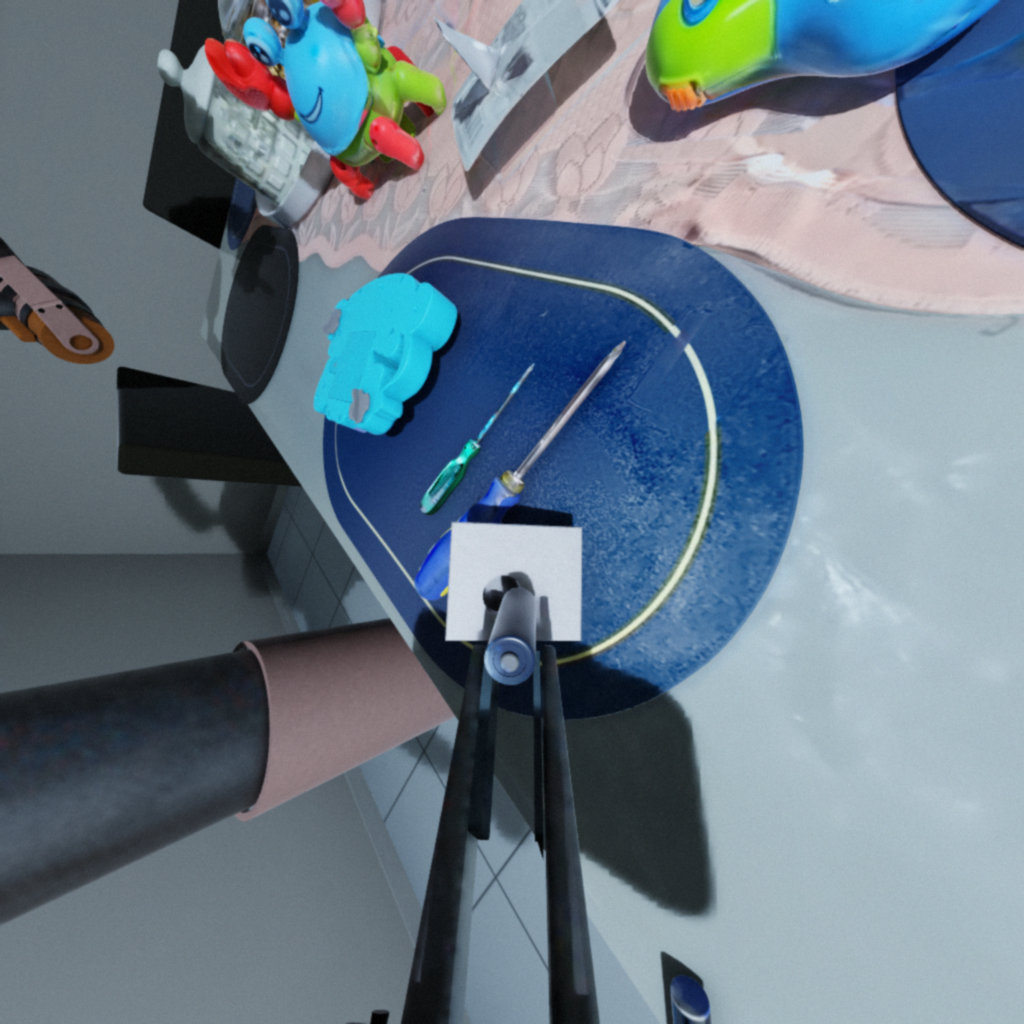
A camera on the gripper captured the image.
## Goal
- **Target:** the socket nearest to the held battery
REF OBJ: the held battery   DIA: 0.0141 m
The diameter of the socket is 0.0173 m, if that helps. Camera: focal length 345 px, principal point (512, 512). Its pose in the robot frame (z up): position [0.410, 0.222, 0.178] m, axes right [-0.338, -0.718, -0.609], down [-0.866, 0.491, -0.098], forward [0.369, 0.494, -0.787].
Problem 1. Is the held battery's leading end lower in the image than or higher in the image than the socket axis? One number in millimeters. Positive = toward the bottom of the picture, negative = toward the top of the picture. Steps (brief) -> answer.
Leading end at (518, 603), socket at (503, 595)
Gap along the axis ≈ 6.4 mm
Pushed straight in, it lands at (516, 601)
Its miss has a component of 6.2 px toward the bottom of the picture
Scale that way ≈ 2.37 px/mm
Offset = 6.2 / 2.37 = 2.6 mm
Answer: 2.6
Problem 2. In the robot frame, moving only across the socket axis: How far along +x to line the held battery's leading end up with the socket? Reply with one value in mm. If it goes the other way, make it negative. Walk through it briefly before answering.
Move right ≈ -6.0 mm, along [-0.30, -0.64, -0.70]
Move toward the bottom of the picture ≈ -2.6 mm, along [-0.90, 0.43, -0.01]
x: -6.0 × -0.3 + -2.6 × -0.9 = 4.1 mm
Answer: 4.1
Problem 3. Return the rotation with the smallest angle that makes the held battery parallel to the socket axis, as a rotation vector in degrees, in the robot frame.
[13, 1, 7]
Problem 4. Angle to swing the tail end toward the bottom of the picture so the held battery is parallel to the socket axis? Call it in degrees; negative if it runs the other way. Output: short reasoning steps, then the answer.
Leading end at (518, 603)
50 mm back along its center line: (509, 662)
If it were straight, that would be at (545, 632)
The difference has a component of 30.3 px toward the bottom of the picture
At about 3.86 px/mm, that's 30.3 / 3.86 = 7.8 mm
Its tail end leans asin(7.8 / 50) = 9° that way, so its leading end points toward the top of the picture
Answer: -9
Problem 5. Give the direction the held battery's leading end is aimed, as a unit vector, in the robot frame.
[0.39, 0.42, -0.82]
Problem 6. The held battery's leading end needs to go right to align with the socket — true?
No
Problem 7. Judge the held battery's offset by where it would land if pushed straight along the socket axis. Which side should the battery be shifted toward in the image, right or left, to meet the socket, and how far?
Left, 6.0 mm
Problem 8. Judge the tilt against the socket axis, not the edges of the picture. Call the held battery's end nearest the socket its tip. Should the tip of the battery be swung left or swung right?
It should be swung left.
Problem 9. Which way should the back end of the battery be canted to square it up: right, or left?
It should be canted right.
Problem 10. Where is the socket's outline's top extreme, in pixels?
(503, 575)
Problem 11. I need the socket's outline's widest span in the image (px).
41 px
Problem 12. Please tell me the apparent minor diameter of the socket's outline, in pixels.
40 px
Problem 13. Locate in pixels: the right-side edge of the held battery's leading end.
(536, 604)
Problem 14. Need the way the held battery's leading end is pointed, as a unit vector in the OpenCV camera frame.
[0.07, -0.05, 1.00]
